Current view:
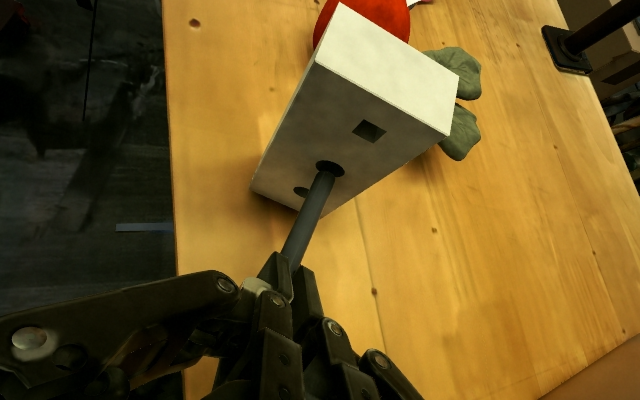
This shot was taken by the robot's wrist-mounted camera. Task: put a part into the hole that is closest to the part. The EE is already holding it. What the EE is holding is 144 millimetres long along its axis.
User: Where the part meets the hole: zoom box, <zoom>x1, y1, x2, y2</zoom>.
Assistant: <zoom>270, 140, 370, 240</zoom>
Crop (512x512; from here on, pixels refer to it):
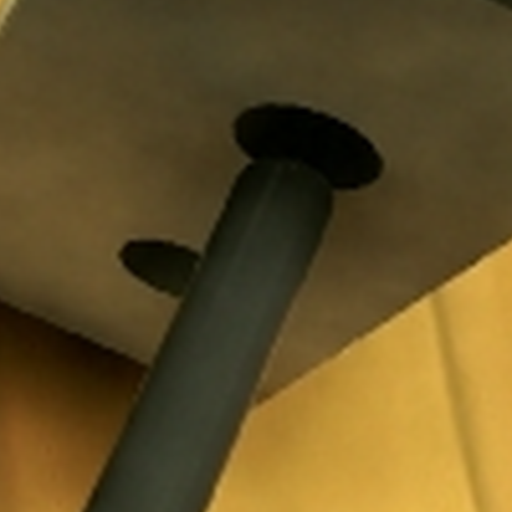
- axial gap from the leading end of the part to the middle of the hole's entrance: 2.5 mm
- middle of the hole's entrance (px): (307, 148)
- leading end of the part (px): (292, 180)

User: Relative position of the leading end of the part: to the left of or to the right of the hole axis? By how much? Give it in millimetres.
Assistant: left, 0.4 mm

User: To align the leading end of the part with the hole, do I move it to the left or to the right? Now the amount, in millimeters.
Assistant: right, 0.4 mm

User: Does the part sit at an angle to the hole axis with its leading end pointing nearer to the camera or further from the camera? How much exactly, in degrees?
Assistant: further, 6 degrees

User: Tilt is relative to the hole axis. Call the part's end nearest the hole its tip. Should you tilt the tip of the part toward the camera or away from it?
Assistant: toward
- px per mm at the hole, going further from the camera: 4.5
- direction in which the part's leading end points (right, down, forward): [0.34, -0.80, 0.49]
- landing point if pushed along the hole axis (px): (299, 161)
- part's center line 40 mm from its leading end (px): (160, 485)
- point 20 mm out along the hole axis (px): (254, 305)

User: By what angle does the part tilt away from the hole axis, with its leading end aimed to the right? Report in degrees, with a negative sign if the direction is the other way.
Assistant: 4

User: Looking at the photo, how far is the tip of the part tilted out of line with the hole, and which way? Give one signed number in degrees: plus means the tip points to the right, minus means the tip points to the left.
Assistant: 4°

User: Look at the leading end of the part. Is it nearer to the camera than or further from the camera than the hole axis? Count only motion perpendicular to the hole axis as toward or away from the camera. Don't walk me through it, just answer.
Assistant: further

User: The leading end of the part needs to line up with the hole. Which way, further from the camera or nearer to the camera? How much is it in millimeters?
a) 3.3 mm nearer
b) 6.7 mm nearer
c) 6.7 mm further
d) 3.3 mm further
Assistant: a
